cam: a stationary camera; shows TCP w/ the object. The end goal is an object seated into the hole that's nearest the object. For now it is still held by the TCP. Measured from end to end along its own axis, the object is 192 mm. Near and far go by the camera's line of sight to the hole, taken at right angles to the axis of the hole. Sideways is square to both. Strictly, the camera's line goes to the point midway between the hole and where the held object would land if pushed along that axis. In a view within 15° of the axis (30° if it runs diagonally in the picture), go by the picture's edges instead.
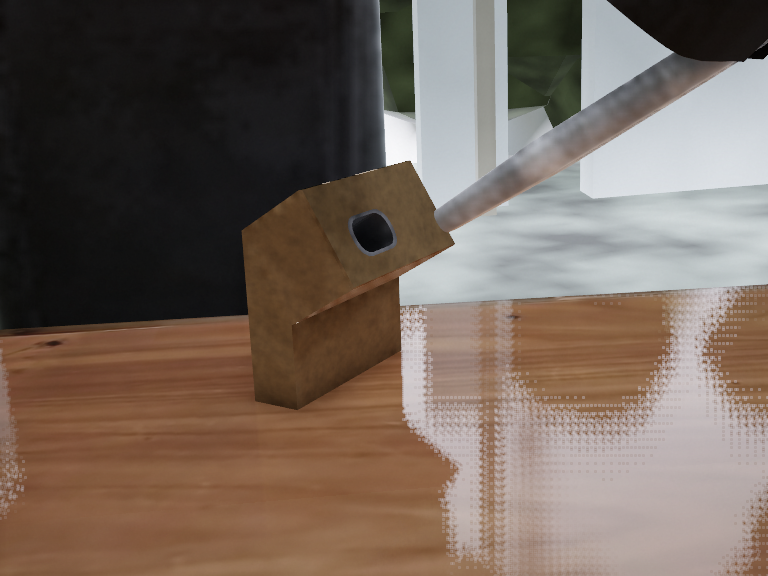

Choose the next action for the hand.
Shift the object 6 mm toward the top of the picture and 5 mm to the near side. Then push it straight in.
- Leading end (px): x=446, y=219
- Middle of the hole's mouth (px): x=373, y=232
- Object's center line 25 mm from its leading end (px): x=531, y=166
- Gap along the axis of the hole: 16 mm
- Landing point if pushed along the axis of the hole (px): x=397, y=248
